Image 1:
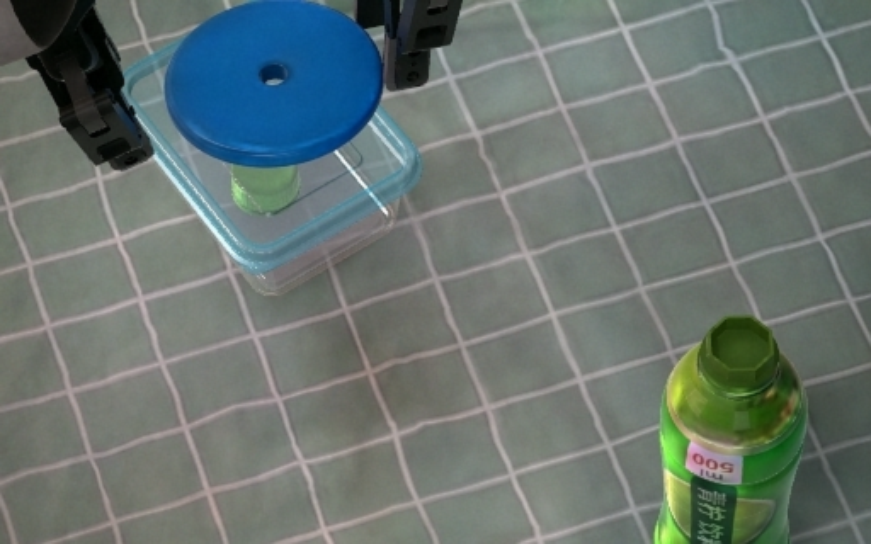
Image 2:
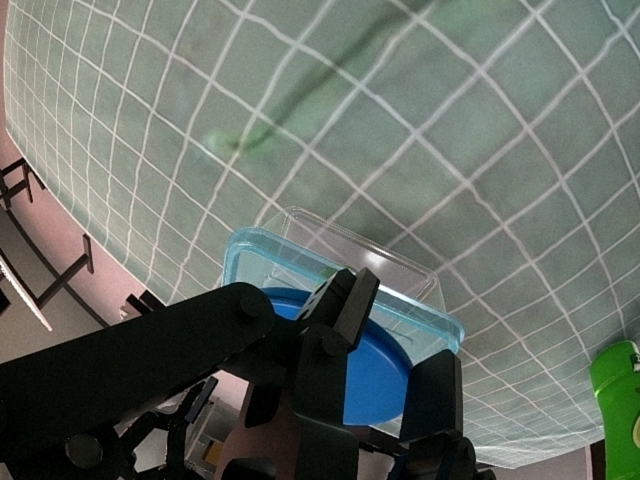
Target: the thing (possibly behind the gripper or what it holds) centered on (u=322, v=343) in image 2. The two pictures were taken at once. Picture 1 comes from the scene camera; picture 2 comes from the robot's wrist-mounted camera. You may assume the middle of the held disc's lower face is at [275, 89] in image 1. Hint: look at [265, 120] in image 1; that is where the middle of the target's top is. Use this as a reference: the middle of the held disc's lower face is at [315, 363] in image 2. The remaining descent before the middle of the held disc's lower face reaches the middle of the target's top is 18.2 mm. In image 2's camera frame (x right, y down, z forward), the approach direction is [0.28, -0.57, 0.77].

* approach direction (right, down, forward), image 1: [0.02, 0.55, 0.84]
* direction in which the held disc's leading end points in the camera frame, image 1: [0.06, 0.64, 0.76]
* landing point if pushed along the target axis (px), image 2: [324, 336]
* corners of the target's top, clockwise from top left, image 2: [226, 230], [473, 343], [379, 403], [216, 332]
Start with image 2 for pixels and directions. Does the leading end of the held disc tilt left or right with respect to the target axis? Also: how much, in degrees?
6 degrees right
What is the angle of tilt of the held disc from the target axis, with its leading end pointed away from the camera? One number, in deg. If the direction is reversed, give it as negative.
4
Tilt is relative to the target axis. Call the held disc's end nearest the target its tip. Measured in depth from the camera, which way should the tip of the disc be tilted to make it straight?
Toward the camera
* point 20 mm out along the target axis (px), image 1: [262, 96]
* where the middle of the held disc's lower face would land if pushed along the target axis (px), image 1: [277, 110]
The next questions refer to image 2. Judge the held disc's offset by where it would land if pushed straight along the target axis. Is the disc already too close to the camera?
Yes
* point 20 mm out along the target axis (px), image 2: [312, 371]
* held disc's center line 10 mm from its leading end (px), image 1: [273, 75]
